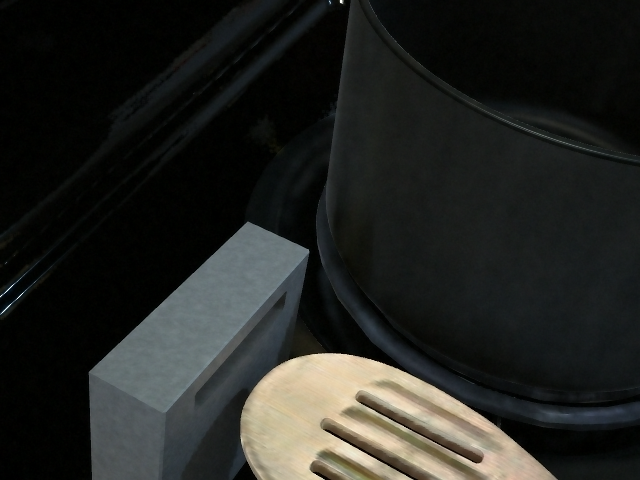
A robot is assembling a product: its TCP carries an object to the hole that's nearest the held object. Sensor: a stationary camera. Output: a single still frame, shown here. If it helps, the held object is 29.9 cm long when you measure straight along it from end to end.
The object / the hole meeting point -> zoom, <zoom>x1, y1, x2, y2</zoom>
<zoom>130, 130, 480, 480</zoom>
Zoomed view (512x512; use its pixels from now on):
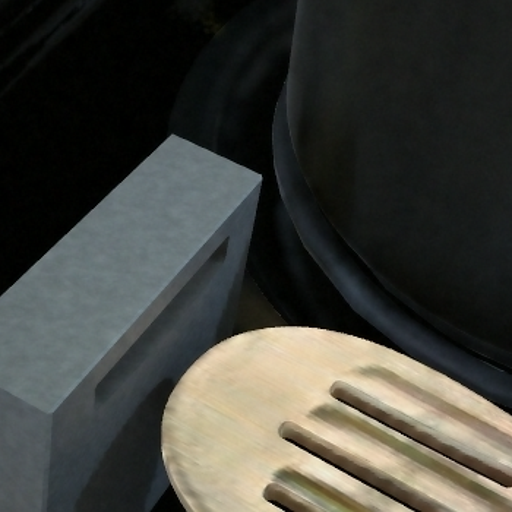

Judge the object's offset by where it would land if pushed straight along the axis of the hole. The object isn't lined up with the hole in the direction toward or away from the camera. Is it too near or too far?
Too far

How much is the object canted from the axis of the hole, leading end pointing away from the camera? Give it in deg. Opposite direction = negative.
1

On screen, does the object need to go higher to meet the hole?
Yes

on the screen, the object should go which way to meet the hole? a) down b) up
b

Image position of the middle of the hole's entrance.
x=165, y=322

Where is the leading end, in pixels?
x=183, y=380

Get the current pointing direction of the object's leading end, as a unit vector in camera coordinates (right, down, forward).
[-0.88, -0.39, 0.28]

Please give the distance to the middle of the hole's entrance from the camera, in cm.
22.7 cm

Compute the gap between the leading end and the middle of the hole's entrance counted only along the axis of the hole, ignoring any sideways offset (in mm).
6.1 mm

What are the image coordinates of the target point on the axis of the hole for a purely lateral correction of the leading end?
x=193, y=336
